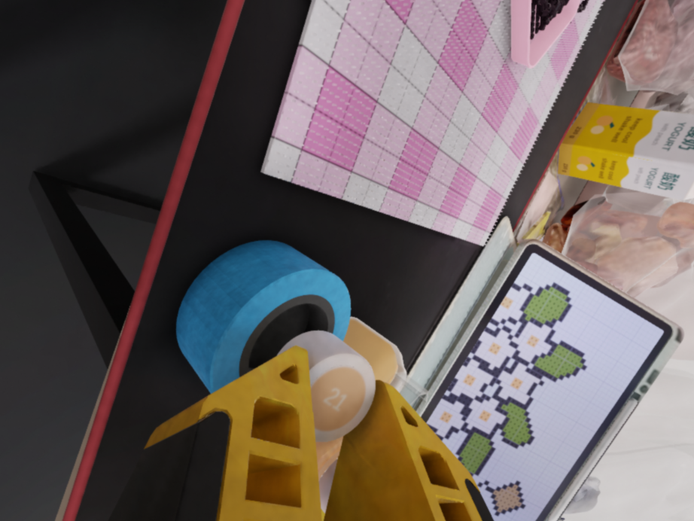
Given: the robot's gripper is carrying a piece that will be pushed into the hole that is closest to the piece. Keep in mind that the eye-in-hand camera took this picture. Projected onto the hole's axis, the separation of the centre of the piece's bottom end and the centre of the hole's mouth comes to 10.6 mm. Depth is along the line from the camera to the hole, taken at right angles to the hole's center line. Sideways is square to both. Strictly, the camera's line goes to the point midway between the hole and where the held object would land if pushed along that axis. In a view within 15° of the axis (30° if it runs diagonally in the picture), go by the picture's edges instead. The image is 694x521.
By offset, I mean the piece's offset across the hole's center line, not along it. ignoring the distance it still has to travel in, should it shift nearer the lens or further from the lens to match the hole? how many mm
nearer the lens, 2.6 mm

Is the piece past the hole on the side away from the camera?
Yes

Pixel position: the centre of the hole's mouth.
(291, 346)

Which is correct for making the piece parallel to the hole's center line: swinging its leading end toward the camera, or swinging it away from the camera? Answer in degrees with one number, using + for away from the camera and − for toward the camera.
-22.2

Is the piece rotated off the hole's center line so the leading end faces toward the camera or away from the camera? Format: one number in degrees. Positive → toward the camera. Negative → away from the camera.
-22.2

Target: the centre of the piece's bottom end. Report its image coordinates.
(310, 370)

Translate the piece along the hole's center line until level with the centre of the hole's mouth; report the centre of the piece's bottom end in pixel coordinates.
(291, 352)

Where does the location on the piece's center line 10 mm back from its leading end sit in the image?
(323, 384)

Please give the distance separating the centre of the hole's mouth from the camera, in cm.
12.4 cm

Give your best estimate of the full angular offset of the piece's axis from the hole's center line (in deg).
22.3 degrees
